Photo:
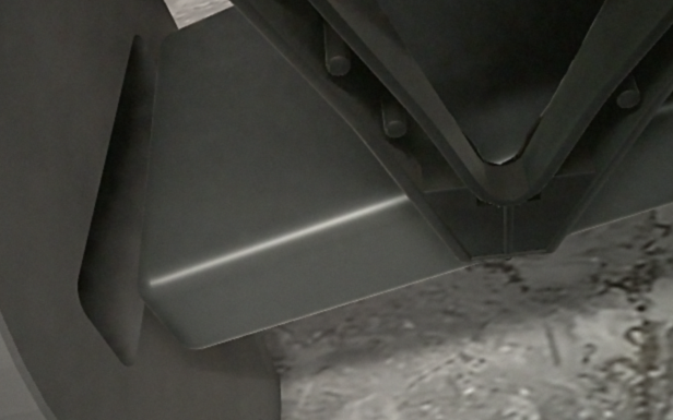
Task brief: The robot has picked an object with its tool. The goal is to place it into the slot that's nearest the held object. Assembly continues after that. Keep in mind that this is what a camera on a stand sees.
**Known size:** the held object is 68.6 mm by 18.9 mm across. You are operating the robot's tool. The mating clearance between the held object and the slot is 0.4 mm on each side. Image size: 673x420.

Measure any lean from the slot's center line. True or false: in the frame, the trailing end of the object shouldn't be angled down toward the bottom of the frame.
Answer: False

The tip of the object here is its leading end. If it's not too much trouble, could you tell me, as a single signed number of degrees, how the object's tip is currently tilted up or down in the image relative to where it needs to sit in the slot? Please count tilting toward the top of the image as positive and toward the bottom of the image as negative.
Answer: -6°

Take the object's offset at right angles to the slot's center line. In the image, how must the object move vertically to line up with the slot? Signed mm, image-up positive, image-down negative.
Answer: +1.1 mm

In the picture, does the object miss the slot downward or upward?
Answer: It misses downward in the picture.

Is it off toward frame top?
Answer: No

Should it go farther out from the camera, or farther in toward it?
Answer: Farther in toward the camera, 5.8 mm.

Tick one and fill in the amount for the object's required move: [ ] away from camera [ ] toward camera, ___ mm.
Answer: Toward camera, 5.8 mm

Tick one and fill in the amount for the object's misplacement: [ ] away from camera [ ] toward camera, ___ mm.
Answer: Away from camera, 5.8 mm
